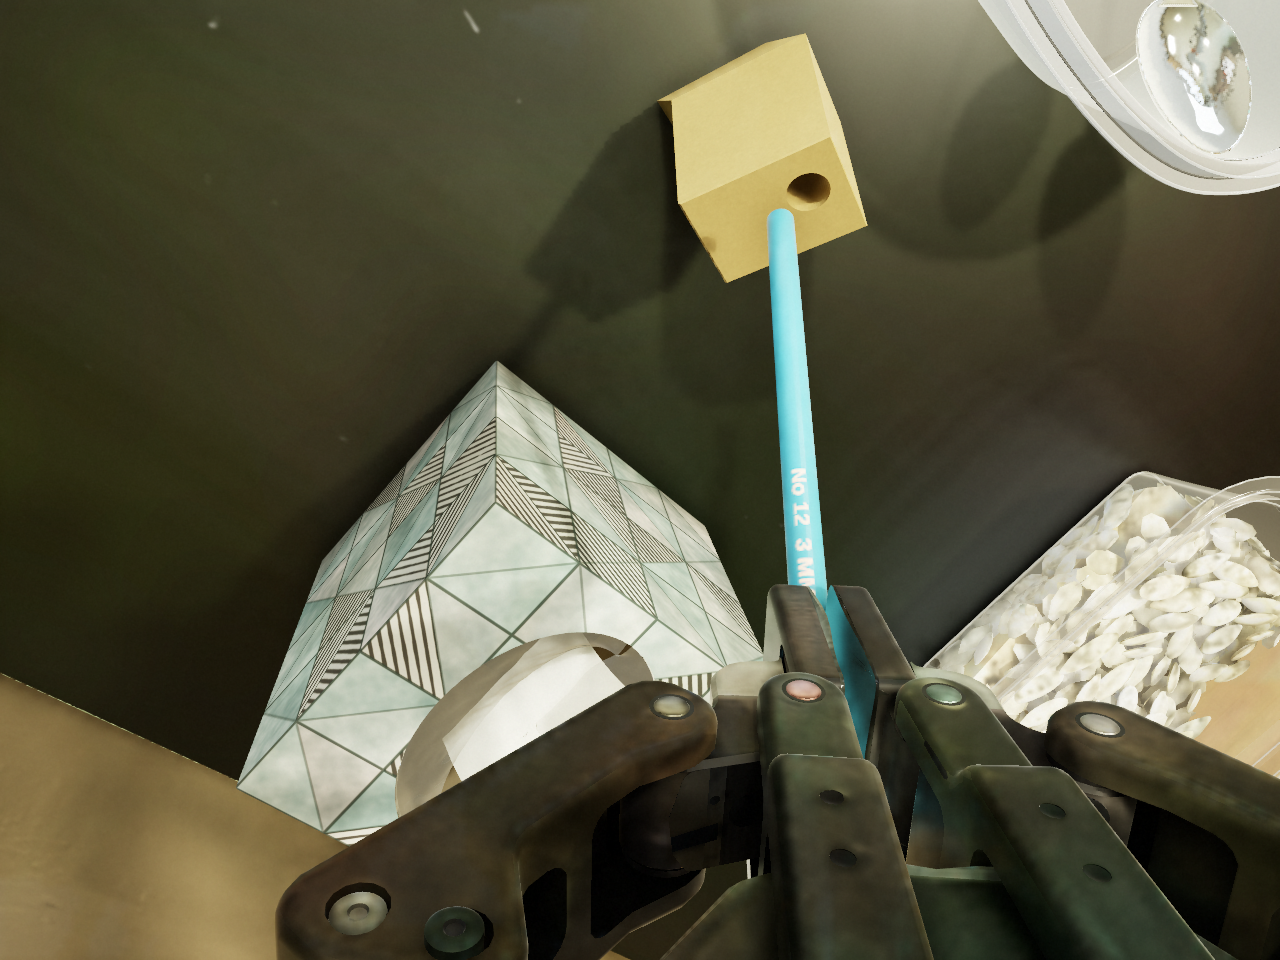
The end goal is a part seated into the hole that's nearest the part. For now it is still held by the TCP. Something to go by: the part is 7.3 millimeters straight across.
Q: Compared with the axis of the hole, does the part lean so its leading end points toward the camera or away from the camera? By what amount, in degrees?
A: Away, 1 degree
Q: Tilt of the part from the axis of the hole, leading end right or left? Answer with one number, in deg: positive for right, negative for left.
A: 3
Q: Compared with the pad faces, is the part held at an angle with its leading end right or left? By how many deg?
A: 0 degrees
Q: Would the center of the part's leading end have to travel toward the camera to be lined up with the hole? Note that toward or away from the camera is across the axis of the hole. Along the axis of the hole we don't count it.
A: No
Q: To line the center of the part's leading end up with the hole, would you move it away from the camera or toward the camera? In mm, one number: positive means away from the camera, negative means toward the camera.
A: 5.0
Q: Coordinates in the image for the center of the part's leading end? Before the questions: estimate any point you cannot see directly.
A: (780, 218)
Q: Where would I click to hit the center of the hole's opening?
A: (808, 192)
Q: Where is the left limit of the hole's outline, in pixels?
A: (786, 197)
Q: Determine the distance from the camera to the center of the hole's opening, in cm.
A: 27.2 cm
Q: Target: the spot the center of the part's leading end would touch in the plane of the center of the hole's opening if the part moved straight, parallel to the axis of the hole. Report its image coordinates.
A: (774, 185)
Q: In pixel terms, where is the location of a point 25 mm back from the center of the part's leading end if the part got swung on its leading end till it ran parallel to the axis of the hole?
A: (790, 280)
